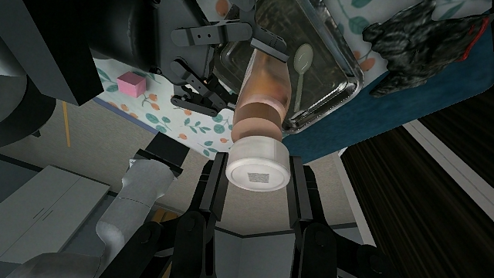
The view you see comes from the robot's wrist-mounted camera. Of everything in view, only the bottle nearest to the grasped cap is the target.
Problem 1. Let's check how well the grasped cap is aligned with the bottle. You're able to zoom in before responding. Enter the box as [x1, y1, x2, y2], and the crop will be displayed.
[210, 80, 320, 190]
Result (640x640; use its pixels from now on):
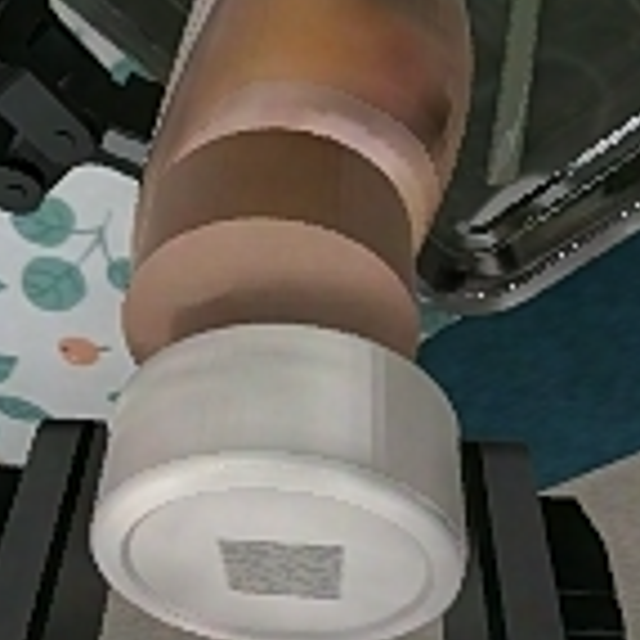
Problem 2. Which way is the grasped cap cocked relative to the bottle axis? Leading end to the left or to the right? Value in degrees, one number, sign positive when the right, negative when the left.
-0.6
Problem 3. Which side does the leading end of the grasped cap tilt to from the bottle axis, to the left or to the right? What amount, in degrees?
left, 0.6°
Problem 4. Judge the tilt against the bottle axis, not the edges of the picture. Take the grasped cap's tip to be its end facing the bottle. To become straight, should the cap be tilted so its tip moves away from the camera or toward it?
It should be tilted so its tip moves away from the camera.
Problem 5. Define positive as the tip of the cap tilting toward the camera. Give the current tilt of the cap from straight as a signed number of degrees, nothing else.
2.0
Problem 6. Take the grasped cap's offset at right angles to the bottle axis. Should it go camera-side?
Yes.
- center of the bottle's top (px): x=268, y=338
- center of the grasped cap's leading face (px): x=283, y=439
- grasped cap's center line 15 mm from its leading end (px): x=276, y=550
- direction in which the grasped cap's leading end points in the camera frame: [0.11, -0.74, 0.67]
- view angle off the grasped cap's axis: 54.0°
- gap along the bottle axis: 9.3 mm
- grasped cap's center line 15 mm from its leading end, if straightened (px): x=275, y=547
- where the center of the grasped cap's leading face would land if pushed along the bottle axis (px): x=287, y=381
